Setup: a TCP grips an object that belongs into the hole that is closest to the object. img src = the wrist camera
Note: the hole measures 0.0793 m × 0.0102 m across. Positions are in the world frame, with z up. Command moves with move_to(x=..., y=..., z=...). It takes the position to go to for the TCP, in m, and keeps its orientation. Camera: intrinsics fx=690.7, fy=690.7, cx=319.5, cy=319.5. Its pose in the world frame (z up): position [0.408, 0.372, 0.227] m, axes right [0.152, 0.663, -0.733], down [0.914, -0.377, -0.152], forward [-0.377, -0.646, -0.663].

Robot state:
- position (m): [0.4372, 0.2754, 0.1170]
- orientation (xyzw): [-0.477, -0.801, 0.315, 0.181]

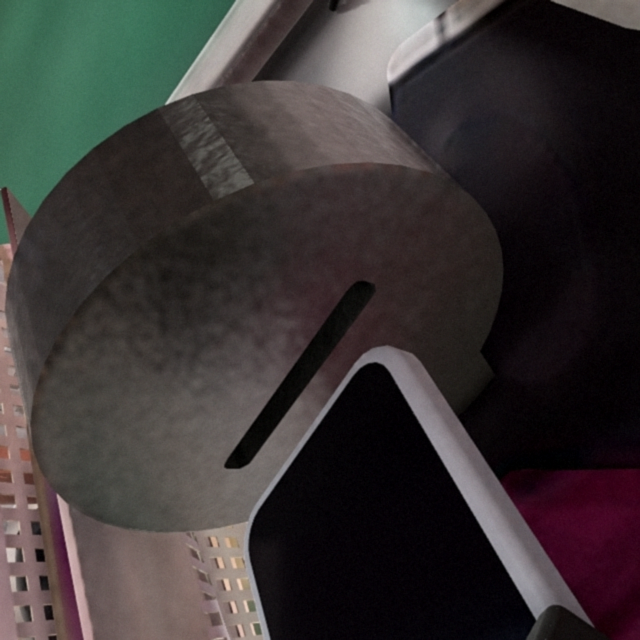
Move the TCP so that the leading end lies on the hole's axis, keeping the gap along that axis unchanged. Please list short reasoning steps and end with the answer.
Now at [0.4372, 0.2754, 0.1170]
Move by [0.0004, -0.0009, -0.0066]
x: 0.4372 + 0.0004 = 0.4376
y: 0.2754 - 0.0009 = 0.2745
z: 0.1170 - 0.0066 = 0.1104
Answer: move_to(x=0.4376, y=0.2745, z=0.1104)
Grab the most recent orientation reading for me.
[-0.477, -0.801, 0.315, 0.181]
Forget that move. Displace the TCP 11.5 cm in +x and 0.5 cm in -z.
move_to(x=0.5522, y=0.2754, z=0.1120)
